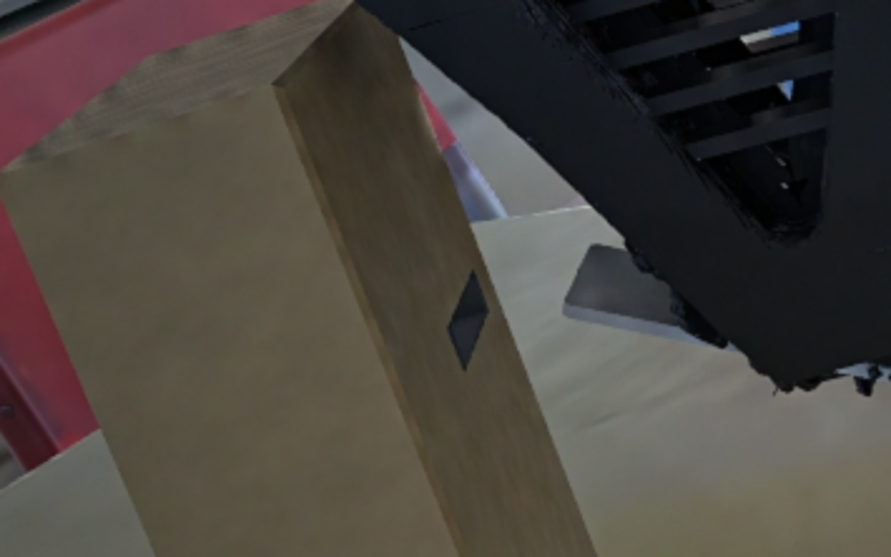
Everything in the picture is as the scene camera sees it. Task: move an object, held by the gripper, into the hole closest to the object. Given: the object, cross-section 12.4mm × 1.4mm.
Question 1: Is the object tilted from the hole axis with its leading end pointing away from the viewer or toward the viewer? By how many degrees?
Toward, 3 degrees
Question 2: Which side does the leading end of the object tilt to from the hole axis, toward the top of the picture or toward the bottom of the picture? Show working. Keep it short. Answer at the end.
Leading end at [575, 278]
10 mm back along its center line: [683, 301]
If it were straight, that would be at [680, 244]
The difference has a component of 55.3 px toward the bottom of the picture
At about 11.14 px/mm, that's 55.3 / 11.14 = 5.0 mm
Its tail end leans asin(5.0 / 10) = 30° that way, so its leading end points toward the top of the picture
Answer: Up
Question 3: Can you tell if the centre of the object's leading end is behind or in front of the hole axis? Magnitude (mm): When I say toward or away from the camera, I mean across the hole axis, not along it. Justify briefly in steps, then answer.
Leading end at [575, 278], hole at [468, 318]
Gap along the axis ≈ 9.9 mm
Pushed straight in, it lands at [470, 312]
Its miss has a component of 3.6 px away from the viewer
Scale that way ≈ 2.52 px/mm
Offset = 3.6 / 2.52 = 1.4 mm
Answer: Behind, 1.4 mm
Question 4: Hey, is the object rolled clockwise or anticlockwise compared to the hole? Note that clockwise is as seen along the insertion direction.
Anticlockwise
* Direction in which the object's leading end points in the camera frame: [-0.98, -0.20, 0.00]
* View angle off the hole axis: 77 degrees
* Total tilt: 30 degrees
